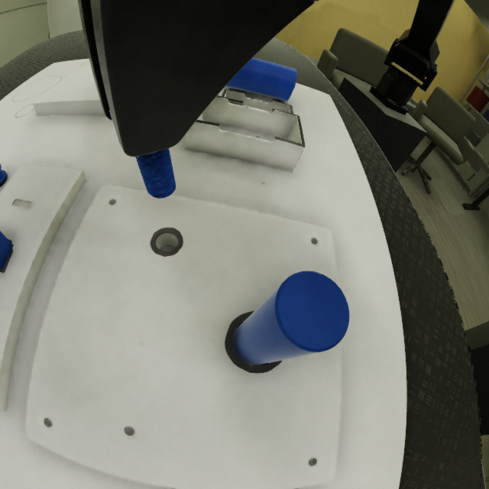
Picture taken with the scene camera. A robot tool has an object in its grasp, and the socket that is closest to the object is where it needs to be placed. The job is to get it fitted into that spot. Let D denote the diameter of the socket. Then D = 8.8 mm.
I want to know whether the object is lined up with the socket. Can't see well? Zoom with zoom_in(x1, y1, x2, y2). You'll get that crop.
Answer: zoom_in(60, 120, 240, 300)
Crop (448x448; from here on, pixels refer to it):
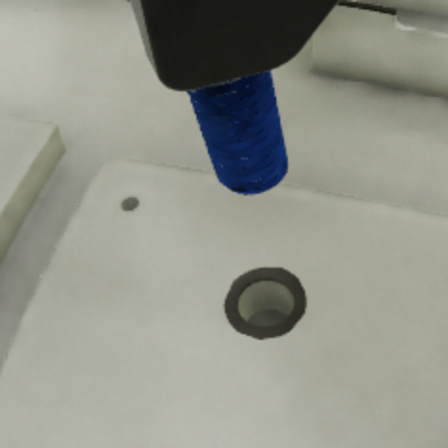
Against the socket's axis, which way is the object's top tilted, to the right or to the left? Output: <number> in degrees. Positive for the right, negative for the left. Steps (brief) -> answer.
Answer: Bottom at [252, 167]
10 mm back along its center line: [235, 104]
If it were straight, that would be at [248, 99]
The difference has a component of 13.3 px to the left
At about 9.88 px/mm, that's 13.3 / 9.88 = 1.3 mm
Its top leans asin(1.3 / 10) = 7° that way, so its bottom points to the right
Final answer: -7
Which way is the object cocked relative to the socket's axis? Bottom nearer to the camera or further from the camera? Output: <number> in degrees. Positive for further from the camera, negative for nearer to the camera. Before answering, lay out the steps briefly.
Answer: Bottom at [252, 167]
10 mm back along its center line: [235, 104]
If it were straight, that would be at [248, 99]
The difference has a component of 2.8 px nearer to the camera
At about 6.29 px/mm, that's 2.8 / 6.29 = 0.4 mm
Its top leans asin(0.4 / 10) = 2° that way, so its bottom points further from the camera
Final answer: 2
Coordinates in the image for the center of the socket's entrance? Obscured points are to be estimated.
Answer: [265, 301]
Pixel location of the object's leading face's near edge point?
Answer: [254, 195]
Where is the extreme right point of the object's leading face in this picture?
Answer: [288, 160]
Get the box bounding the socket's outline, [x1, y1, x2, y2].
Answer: [237, 277, 293, 327]
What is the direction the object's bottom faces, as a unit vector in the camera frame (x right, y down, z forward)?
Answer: [-0.10, 0.44, 0.89]
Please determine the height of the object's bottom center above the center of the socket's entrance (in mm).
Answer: 29.5 mm
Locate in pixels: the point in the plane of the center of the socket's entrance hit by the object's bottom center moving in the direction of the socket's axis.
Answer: [265, 301]
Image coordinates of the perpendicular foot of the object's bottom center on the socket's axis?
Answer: [253, 167]
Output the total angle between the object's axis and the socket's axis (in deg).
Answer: 8°
